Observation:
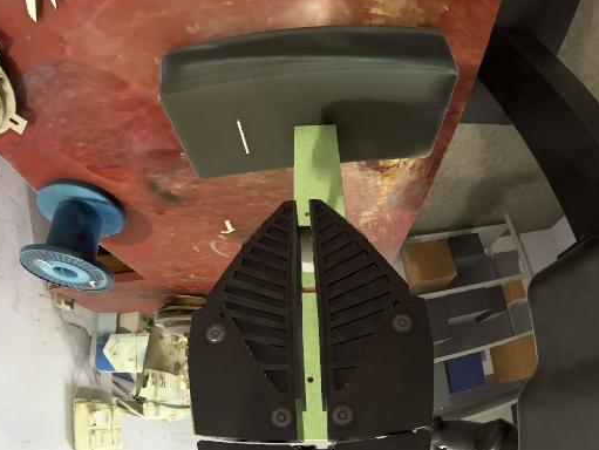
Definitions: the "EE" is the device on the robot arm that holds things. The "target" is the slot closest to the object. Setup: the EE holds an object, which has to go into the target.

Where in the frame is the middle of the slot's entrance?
(308, 290)
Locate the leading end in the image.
(309, 270)
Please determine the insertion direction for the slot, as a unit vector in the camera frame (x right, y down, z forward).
[0.06, 0.48, 0.88]
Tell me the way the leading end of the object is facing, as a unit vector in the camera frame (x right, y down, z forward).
[0.06, 0.55, 0.83]
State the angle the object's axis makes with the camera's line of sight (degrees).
27
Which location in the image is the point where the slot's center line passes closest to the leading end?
(307, 281)
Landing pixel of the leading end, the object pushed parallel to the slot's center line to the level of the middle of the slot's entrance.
(310, 279)
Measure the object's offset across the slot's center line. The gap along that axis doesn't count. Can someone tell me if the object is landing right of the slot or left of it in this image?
It's landing right of it.
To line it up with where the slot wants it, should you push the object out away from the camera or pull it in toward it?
Pull in
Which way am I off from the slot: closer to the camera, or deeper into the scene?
Deeper into the scene.
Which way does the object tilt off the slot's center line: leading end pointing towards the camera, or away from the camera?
Towards
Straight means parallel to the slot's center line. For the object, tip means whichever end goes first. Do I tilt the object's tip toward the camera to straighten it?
No.
